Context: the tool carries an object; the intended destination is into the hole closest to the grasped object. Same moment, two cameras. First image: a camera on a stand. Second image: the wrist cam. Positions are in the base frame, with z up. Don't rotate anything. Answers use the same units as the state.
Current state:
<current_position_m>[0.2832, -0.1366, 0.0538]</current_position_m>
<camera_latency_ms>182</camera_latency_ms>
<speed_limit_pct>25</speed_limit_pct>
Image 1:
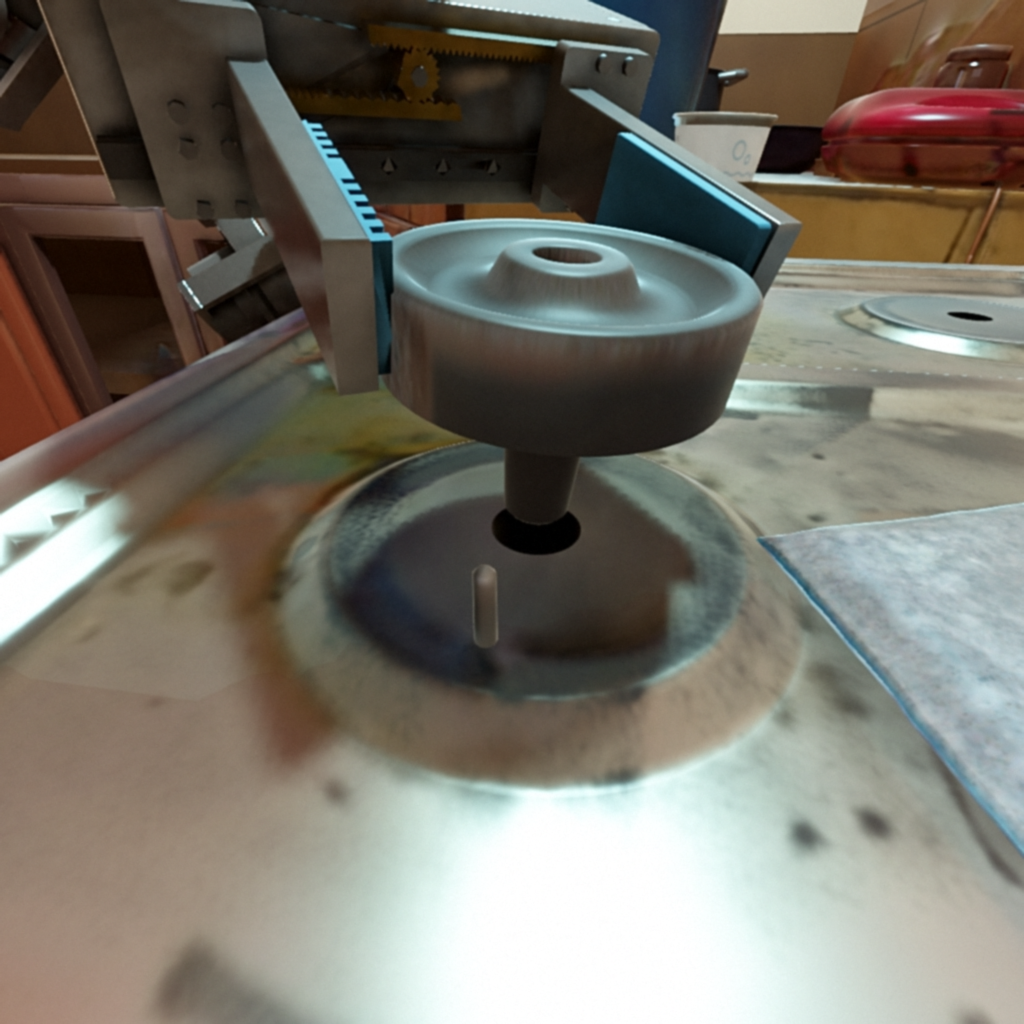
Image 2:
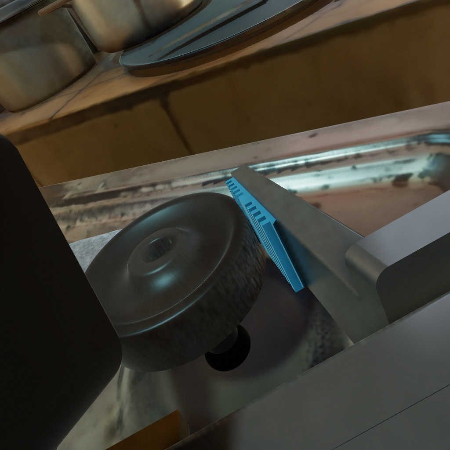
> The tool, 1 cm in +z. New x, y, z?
[0.2832, -0.1366, 0.0638]
